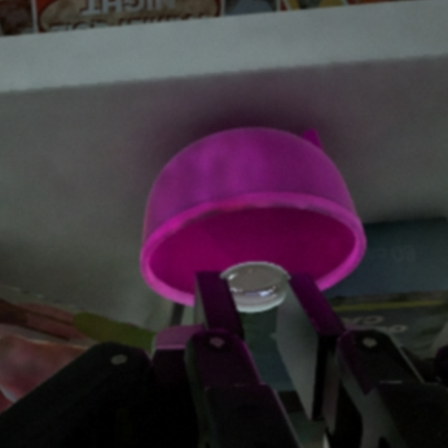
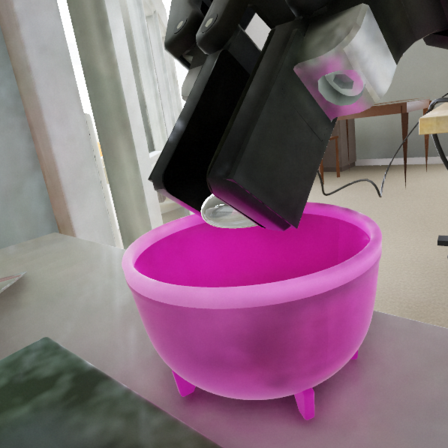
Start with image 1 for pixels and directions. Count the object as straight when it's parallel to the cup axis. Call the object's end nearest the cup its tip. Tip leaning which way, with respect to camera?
Away from the camera.
